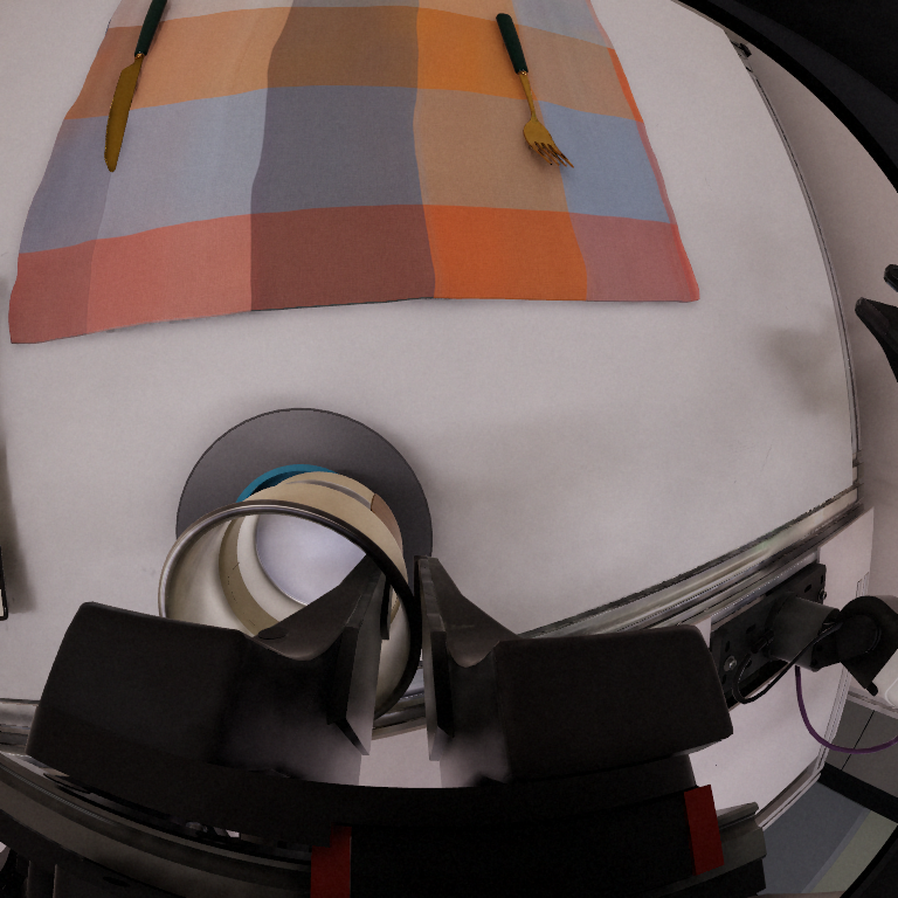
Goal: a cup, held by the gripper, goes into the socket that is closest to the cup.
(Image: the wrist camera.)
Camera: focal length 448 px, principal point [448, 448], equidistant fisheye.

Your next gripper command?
Swing the cup's rear end 10 degrees right and 7 degrees up in the image, pivoting on its leading end. Move the cup 10 mm left and 2 mm down in the image. Then push it straight in.
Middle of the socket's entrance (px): [302, 543]
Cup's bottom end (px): [324, 544]
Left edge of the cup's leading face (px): [255, 541]
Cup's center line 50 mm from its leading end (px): [301, 592]
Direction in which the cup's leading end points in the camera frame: [-0.11, -0.12, 0.99]
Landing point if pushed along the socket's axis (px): [324, 538]
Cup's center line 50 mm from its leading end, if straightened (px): [326, 576]
